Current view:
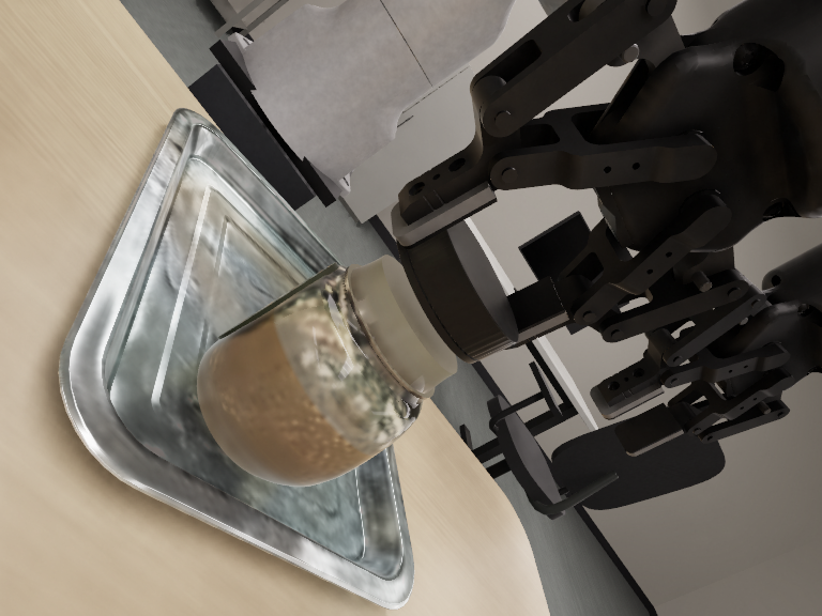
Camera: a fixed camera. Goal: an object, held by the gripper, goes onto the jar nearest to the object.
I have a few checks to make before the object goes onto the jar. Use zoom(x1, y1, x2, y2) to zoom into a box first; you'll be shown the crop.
zoom(290, 210, 510, 430)
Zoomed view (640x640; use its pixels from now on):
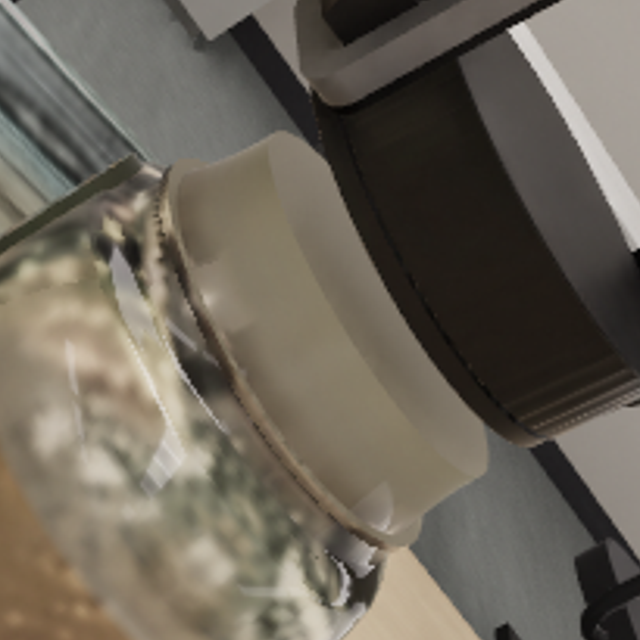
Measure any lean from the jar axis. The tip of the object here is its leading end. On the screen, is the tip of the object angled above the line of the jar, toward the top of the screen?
Yes
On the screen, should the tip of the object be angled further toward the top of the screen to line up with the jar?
No
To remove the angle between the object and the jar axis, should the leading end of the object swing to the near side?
yes
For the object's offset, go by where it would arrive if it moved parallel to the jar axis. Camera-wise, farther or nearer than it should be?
Farther
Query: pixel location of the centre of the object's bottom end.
[433, 240]
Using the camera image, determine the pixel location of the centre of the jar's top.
[382, 300]
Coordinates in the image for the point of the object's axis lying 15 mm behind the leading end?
[528, 190]
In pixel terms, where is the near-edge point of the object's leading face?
[375, 271]
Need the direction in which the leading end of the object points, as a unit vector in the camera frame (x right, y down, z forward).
[-0.84, 0.44, 0.30]
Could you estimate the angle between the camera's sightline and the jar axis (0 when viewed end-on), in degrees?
78 degrees
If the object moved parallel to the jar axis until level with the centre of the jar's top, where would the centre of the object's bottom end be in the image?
[375, 275]
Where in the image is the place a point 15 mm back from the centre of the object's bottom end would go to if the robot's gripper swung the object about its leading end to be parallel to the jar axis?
[526, 184]
